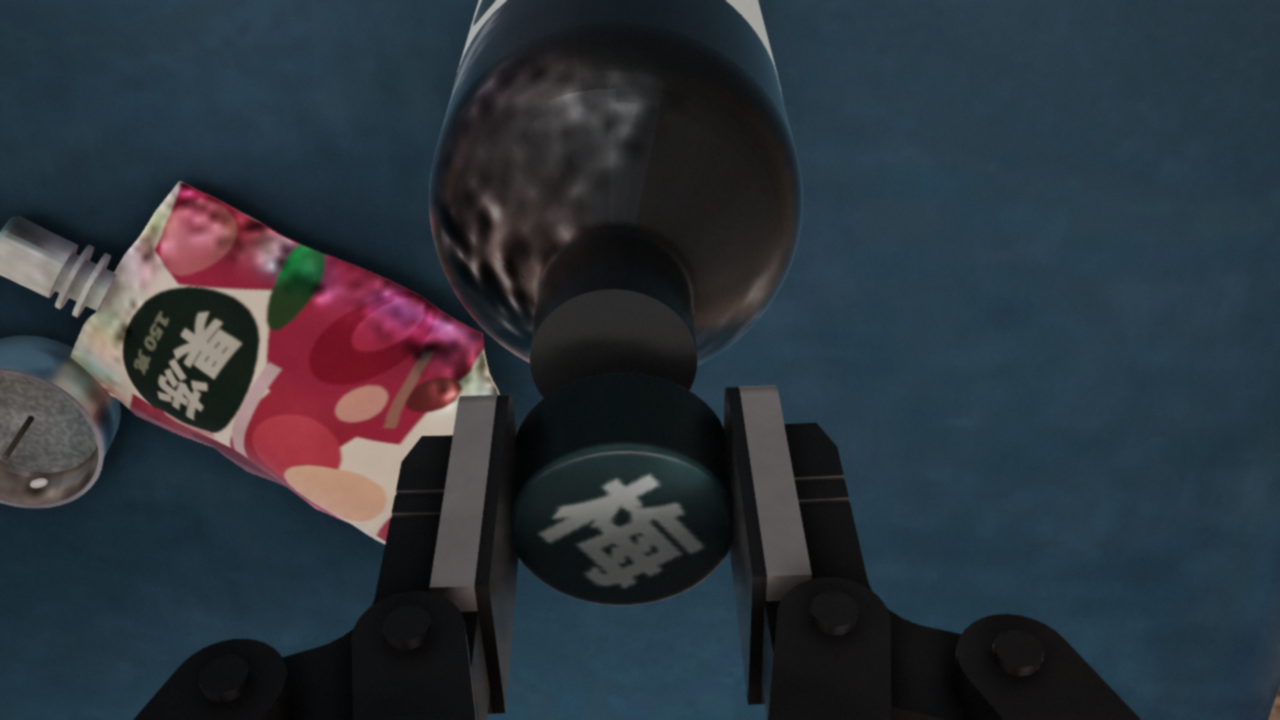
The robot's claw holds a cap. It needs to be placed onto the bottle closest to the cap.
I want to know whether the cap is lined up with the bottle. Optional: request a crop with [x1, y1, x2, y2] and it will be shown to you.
[430, 170, 890, 630]
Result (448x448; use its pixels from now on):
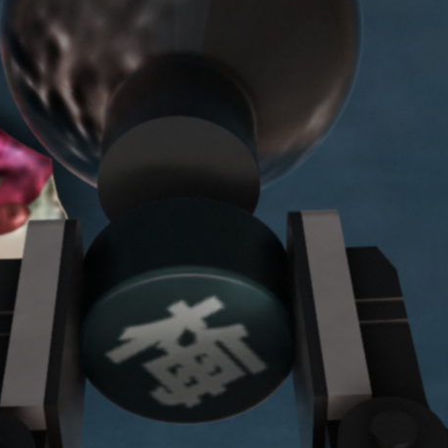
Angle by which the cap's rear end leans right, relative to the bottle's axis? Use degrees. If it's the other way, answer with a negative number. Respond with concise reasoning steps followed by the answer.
Leading end at (186, 277)
10 mm back along its center line: (187, 327)
If it were straight, that would be at (185, 321)
The difference has a component of 1.7 px right
At about 7.35 px/mm, that's 1.7 / 7.35 = 0.2 mm
Its rear end leans asin(0.2 / 10) = 1° that way, so its leading end points left
Answer: +1
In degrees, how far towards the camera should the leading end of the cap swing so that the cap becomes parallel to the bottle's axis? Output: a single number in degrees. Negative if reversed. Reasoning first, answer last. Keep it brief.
If it were straight, the cap would be seen about 36° from end-on
It's seen about 42° from end-on
Its rear end leans 42 - 36 = 6° farther from the camera, so its leading end points closer to the camera
Answer: -6
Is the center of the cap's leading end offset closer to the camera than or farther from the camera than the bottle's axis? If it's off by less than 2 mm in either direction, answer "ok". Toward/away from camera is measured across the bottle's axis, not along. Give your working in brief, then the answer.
Leading end at (186, 277), bottle at (179, 187)
Gap along the axis ≈ 12.4 mm
Pushed straight on, it lands at (186, 229)
Its miss has a component of 41.6 px farther from the camera
Scale that way ≈ 5.62 px/mm
Offset = 41.6 / 5.62 = 7.4 mm
Answer: farther
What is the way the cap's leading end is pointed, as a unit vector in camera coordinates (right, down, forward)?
[-0.03, -0.62, 0.78]
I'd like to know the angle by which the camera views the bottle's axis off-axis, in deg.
32°
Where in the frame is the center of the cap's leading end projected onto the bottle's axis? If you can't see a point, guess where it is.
(178, 234)
